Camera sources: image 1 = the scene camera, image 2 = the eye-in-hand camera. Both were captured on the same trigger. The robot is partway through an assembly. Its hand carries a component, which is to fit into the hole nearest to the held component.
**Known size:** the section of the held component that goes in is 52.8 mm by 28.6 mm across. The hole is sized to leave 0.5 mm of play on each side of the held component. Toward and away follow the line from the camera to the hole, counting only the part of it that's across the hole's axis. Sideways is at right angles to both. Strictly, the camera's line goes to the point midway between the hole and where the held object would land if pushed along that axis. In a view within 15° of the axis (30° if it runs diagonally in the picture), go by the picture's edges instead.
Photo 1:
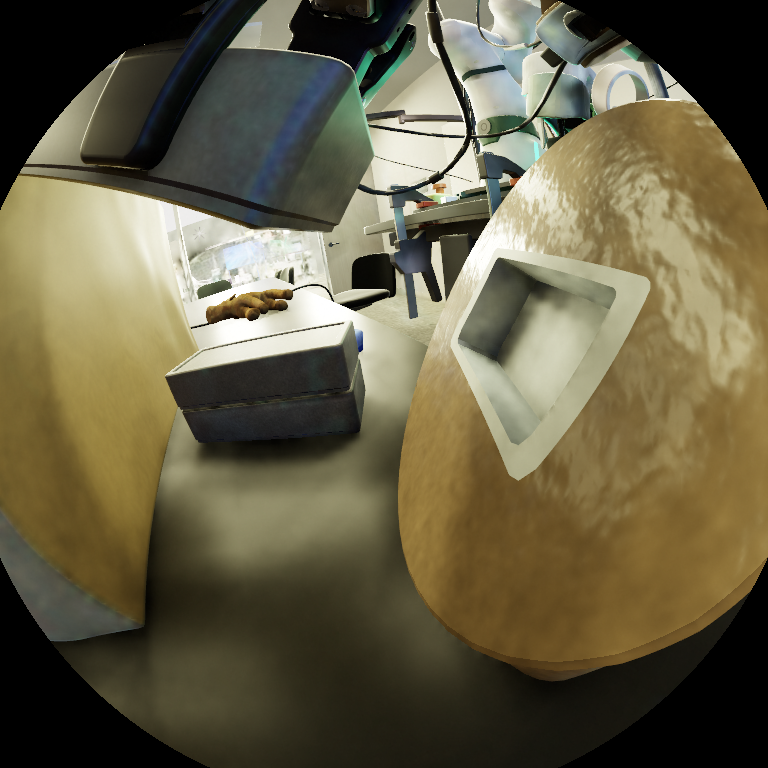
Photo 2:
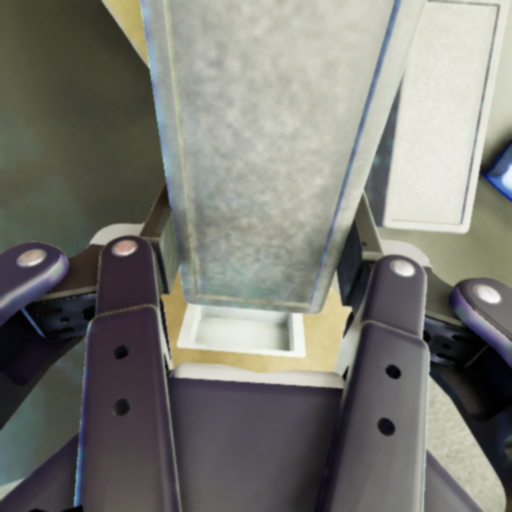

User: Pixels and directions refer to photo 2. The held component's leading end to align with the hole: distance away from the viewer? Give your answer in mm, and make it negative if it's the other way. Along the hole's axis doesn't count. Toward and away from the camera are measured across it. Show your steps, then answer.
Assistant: Photo 2: leading end at (254, 283), hole at (243, 323)
Photo 1: leading end at (341, 175), hole at (508, 323)
Let g be the gap along the axis, d the offset away from photo 2's camera, and s the offset to the right in photo 2
s ≈ 3.8 mm
In photo 2 it looks 16.4 mm out along the axis: 0.62 g + 0.78 d - 0.01 s = 16.4
In photo 1 it looks 42.0 mm out along the axis: 0.9 g + 0.03 d + 0.44 s = 42.0
Solving: g = 45.3 mm, d = -14.9 mm
So: 14.9
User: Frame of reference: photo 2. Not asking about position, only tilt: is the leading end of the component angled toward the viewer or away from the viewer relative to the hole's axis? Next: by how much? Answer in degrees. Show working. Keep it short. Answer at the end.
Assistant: Leading end at (254, 283)
50 mm back along its center line: (264, 174)
If it were straight, that would be at (264, 169)
The difference has a component of 4.8 px toward the viewer
At about 1.41 px/mm, that's 4.8 / 1.41 = 3.4 mm
Its tail end leans asin(3.4 / 50) = 4° that way, so its leading end points away from the viewer
So: Away, 4°
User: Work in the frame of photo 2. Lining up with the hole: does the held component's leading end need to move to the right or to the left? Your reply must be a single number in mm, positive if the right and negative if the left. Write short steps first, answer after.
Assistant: Leading end at (254, 283), hole at (243, 323)
Gap along the axis ≈ 45.6 mm
Pushed straight in, it lands at (249, 348)
Its miss has a component of 7.2 px to the right
Scale that way ≈ 1.92 px/mm
Offset = 7.2 / 1.92 = 3.8 mm
So: -3.8
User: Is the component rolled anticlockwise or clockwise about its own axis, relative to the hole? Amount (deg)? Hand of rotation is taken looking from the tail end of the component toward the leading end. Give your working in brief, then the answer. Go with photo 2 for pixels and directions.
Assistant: Across its leading end, its midline runs from (192, 278) to (316, 289)
Matched to the hole, that would run from (192, 278) to (316, 288)
So it's rolled about 0°
So: 0°
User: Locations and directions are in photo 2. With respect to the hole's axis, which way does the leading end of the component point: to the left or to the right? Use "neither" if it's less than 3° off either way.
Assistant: neither
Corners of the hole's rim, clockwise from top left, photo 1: (497, 256), (620, 289), (516, 454), (455, 340)
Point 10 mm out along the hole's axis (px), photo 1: (470, 303)
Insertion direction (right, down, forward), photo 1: [0.93, 0.35, 0.15]
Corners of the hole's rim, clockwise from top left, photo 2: (198, 299), (292, 307), (294, 351), (187, 343)
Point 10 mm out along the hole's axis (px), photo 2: (244, 311)
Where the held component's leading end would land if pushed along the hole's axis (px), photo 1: (530, 262)
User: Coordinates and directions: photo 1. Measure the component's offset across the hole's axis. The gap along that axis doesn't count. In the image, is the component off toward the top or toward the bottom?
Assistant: Top
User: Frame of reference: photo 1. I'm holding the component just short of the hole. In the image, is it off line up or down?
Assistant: up
